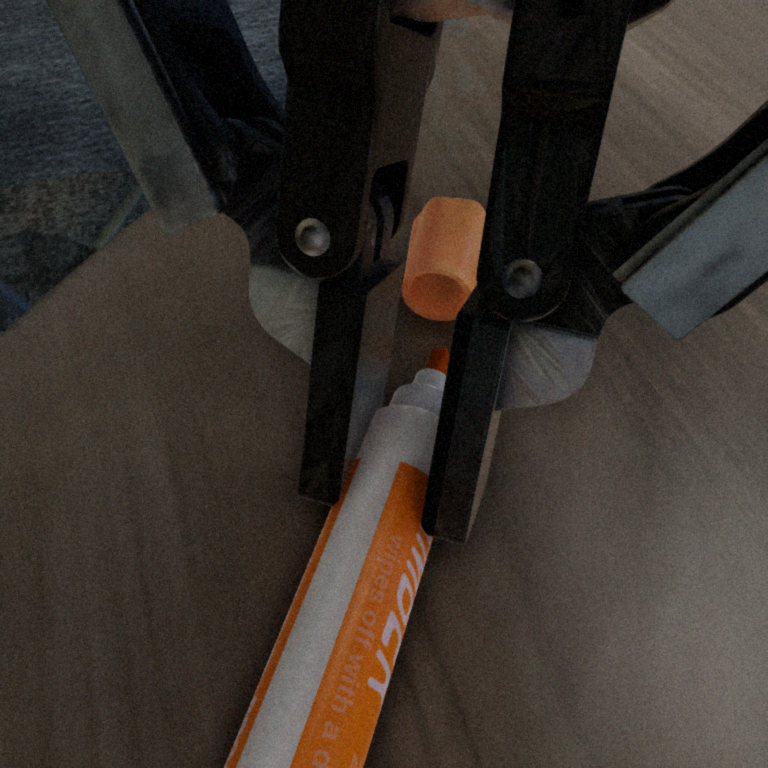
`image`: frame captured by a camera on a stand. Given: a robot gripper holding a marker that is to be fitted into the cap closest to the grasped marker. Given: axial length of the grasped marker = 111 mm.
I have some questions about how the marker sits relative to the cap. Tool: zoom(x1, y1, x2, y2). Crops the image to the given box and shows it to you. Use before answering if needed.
zoom(310, 230, 590, 510)
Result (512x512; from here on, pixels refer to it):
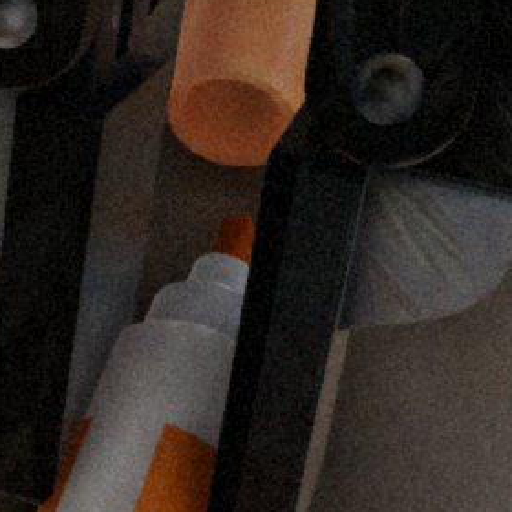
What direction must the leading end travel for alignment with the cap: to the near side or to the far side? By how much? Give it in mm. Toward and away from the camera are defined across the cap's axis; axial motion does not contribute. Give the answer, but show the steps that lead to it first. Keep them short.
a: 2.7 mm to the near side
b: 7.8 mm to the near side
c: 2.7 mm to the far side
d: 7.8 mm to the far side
Leading end at [242, 225], cap at [231, 121]
Gap along the axis ≈ 17.5 mm
Pushed straight in, it lands at [269, 113]
Its miss has a component of 16.6 px to the near side
Scale that way ≈ 6.05 px/mm
Offset = 16.6 / 6.05 = 2.7 mm
Final answer: c
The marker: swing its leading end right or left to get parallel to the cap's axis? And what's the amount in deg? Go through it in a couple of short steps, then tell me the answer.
Leading end at [242, 225]
30 mm back along its center line: [159, 457]
If it were straight, that would be at [184, 464]
The difference has a component of 25.8 px left
At about 10.62 px/mm, that's 25.8 / 10.62 = 2.4 mm
Its tail end leans asin(2.4 / 30) = 5° that way, so its leading end points right
Final answer: Left, 5 degrees
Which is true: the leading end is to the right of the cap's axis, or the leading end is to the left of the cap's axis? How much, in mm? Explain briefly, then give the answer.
Leading end at [242, 225], cap at [231, 121]
Gap along the axis ≈ 17.5 mm
Pushed straight in, it lands at [269, 113]
Its miss has a component of 35.5 px right
Scale that way ≈ 8.52 px/mm
Offset = 35.5 / 8.52 = 4.2 mm
Final answer: Right, 4.2 mm
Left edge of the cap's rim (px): [178, 108]
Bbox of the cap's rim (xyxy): [178, 80, 284, 159]
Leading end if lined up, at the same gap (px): [201, 232]
